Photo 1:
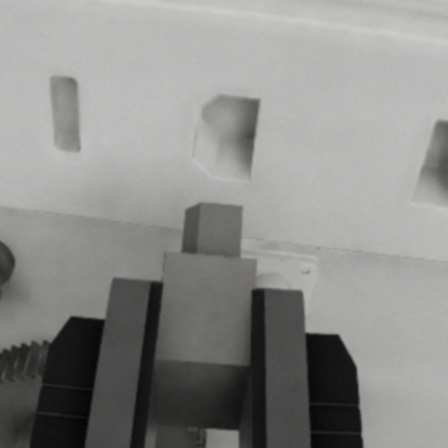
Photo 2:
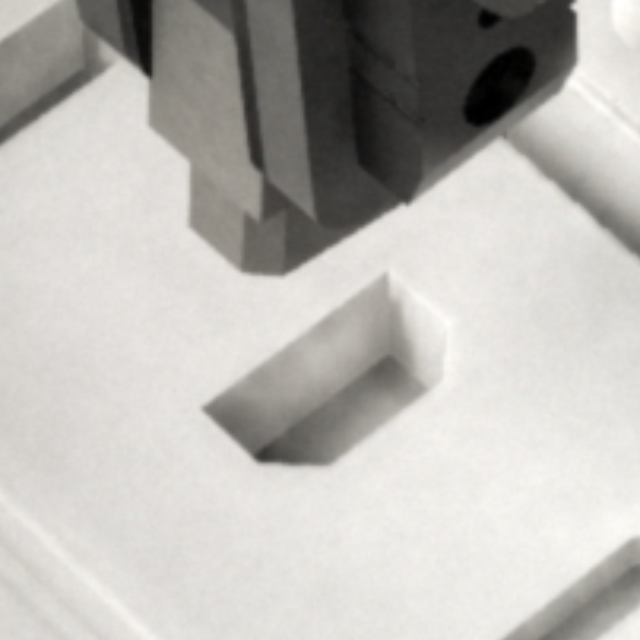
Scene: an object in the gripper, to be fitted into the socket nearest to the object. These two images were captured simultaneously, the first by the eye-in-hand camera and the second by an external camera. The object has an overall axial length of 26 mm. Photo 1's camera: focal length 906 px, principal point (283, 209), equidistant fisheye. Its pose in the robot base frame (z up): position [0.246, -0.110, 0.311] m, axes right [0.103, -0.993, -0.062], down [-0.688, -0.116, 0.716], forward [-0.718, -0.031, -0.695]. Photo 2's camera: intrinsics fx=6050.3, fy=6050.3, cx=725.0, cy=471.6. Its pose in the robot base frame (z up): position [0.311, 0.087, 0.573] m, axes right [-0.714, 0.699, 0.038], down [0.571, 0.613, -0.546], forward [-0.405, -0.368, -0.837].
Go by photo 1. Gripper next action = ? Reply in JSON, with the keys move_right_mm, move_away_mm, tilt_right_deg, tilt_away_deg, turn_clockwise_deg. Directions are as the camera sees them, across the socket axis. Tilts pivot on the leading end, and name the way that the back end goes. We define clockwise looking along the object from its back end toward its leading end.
{"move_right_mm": -0.3, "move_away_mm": 1.8, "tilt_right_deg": -4, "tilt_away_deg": -7, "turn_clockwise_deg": 0}
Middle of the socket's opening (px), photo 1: (224, 139)
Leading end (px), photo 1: (211, 236)
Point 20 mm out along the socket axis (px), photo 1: (210, 227)
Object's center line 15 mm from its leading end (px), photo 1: (204, 326)
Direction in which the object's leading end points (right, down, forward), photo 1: [0.02, -0.80, 0.59]
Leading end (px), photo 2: (312, 204)
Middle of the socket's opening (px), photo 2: (340, 378)
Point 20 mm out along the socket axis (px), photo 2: (335, 222)
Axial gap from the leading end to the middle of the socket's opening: 23 mm
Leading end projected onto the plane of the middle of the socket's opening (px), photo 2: (318, 388)
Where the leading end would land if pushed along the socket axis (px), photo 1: (228, 131)

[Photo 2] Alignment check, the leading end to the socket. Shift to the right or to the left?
Right

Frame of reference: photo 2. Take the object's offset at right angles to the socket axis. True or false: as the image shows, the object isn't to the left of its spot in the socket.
False
